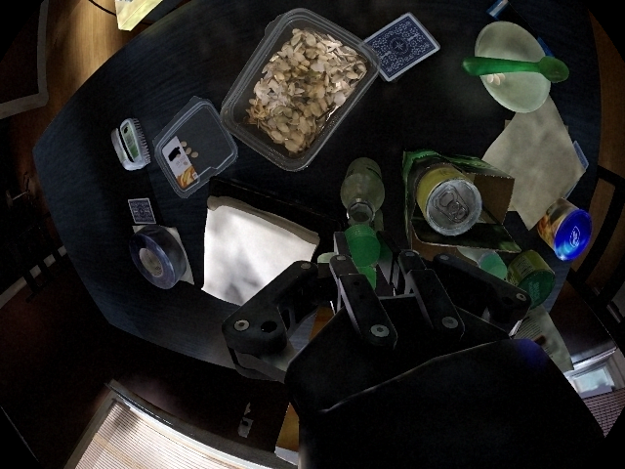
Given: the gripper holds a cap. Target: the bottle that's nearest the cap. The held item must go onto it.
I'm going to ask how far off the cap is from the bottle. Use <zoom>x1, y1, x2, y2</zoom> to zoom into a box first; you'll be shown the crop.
<zoom>320, 180, 420, 280</zoom>
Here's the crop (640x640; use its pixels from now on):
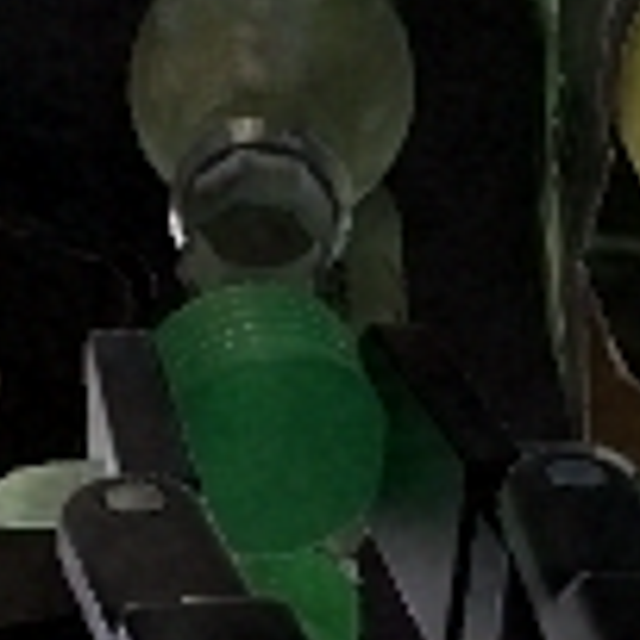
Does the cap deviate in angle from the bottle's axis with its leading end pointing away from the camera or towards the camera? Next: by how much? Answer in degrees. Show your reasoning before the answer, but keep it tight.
Leading end at [244, 380]
10 mm back along its center line: [260, 425]
If it were straight, that would be at [239, 426]
The difference has a component of 2.0 px towards the camera
At about 7.95 px/mm, that's 2.0 / 7.95 = 0.3 mm
Its rear end leans asin(0.3 / 10) = 2° that way, so its leading end points away from the camera
Answer: Away, 2°
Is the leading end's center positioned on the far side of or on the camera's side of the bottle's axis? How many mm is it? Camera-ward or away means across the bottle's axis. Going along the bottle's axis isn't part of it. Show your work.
Leading end at [244, 380], bottle at [254, 261]
Gap along the axis ≈ 30.9 mm
Pushed straight on, it lands at [256, 264]
Its miss has a component of 2.6 px away from the camera
Scale that way ≈ 6.93 px/mm
Offset = 2.6 / 6.93 = 0.4 mm
Answer: Far side, 0.4 mm
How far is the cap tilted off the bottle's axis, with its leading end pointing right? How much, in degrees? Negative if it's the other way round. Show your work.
Leading end at [244, 380]
10 mm back along its center line: [260, 425]
If it were straight, that would be at [239, 426]
The difference has a component of 21.0 px right
At about 9.31 px/mm, that's 21.0 / 9.31 = 2.3 mm
Its rear end leans asin(2.3 / 10) = 13° that way, so its leading end points left
Answer: -13
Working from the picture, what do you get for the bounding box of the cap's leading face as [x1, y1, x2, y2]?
[132, 278, 353, 475]
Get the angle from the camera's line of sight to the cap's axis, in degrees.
31°
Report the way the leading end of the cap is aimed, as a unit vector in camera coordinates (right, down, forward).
[-0.01, -0.46, 0.89]
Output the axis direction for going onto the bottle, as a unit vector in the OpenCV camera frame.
[0.21, -0.47, 0.86]
